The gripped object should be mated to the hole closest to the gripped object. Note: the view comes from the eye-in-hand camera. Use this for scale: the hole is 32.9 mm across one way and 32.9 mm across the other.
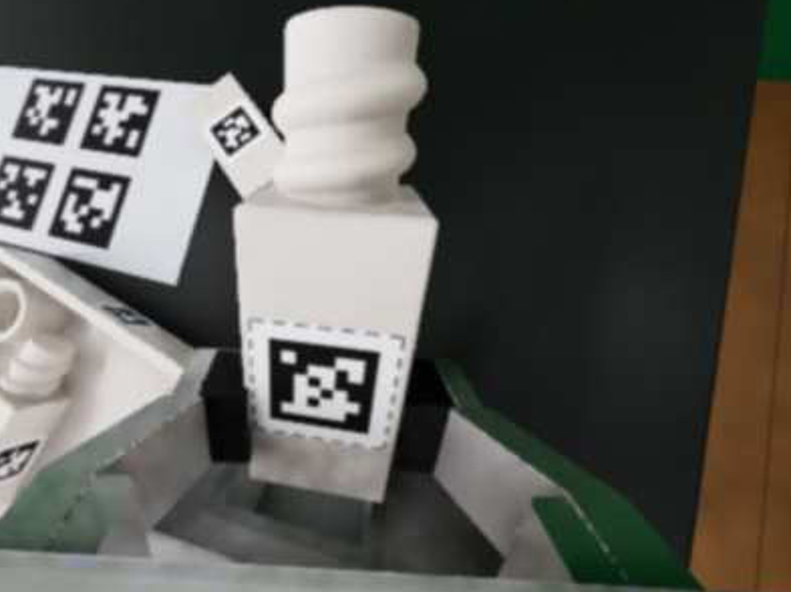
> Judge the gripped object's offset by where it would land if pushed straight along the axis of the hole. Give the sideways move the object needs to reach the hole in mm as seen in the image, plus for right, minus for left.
-2.8 mm
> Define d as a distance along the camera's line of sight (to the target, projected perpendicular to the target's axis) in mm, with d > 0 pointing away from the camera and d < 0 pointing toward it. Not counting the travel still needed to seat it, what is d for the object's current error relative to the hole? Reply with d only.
3.2
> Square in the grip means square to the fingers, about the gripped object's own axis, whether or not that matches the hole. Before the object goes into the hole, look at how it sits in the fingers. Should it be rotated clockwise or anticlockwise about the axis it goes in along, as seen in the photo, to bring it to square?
It should be rotated anticlockwise.
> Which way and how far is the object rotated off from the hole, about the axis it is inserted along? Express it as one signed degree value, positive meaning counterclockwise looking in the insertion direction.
+5°
